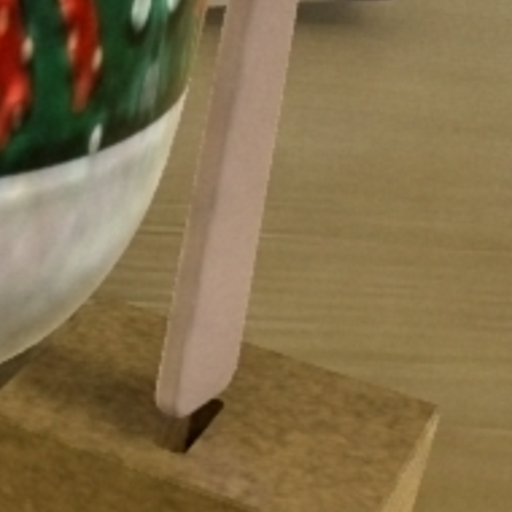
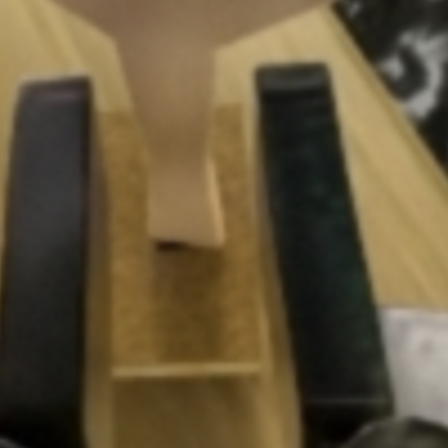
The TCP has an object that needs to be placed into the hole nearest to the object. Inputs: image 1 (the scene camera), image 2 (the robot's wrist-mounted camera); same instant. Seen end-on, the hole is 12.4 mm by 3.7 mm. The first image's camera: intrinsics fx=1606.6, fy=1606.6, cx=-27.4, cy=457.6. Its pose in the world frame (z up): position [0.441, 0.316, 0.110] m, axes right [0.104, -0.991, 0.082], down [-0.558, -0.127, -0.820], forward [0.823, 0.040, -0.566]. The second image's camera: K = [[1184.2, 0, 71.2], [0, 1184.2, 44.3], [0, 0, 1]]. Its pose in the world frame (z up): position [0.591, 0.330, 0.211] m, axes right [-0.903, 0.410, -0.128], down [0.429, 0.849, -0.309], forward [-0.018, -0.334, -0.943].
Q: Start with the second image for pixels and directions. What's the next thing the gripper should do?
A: Roll the object 11.9° counterclockwise, as seen from its tail end. Then guide it straight in.
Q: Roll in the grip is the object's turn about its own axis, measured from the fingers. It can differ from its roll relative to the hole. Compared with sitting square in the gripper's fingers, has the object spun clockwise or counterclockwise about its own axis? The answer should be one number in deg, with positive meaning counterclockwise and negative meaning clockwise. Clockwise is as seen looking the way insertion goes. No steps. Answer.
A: -12.0
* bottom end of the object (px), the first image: [192, 401]
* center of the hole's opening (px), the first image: [190, 422]
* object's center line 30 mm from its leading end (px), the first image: [239, 133]
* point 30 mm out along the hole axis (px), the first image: [240, 158]
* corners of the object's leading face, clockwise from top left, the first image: [151, 415], [209, 376], [233, 387], [175, 427]
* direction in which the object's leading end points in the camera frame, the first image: [-0.07, 0.81, 0.58]
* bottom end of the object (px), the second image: [187, 234]
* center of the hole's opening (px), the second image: [187, 236]
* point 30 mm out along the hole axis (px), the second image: [179, 202]
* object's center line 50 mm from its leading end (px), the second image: [180, 171]
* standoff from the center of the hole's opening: 2.7 mm
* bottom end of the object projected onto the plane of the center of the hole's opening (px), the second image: [187, 237]
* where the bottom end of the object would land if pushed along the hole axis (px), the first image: [188, 422]
